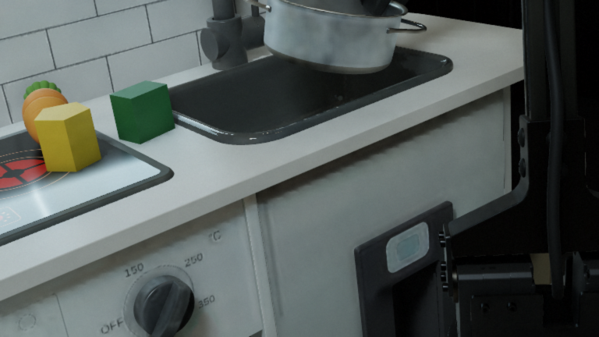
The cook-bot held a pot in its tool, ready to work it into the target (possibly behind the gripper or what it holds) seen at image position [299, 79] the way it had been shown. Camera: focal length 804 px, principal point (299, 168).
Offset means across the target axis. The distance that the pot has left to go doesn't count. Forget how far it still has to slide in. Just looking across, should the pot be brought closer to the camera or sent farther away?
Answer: farther away

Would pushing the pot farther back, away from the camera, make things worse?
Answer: No

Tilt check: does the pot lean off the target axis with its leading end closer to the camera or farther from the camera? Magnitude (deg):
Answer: closer, 1°

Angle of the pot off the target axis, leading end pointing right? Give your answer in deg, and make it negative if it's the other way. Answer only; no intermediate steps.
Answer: -15

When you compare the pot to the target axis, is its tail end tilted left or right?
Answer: right

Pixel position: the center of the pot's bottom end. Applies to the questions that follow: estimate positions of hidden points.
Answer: (326, 58)

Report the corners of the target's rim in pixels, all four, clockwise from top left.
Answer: (142, 97), (335, 35), (457, 60), (247, 140)

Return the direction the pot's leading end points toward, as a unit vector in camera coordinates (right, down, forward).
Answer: [-0.15, 0.92, 0.38]

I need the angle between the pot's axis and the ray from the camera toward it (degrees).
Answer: 76°

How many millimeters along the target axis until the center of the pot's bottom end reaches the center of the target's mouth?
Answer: 19.7 mm

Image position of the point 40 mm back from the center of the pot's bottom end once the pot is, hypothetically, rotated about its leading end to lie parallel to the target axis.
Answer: (321, 12)

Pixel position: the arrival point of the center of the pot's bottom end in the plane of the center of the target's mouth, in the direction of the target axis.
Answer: (328, 80)

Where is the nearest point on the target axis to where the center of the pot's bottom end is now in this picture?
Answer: (296, 57)

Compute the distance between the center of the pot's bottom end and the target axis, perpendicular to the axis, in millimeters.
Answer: 28.8 mm
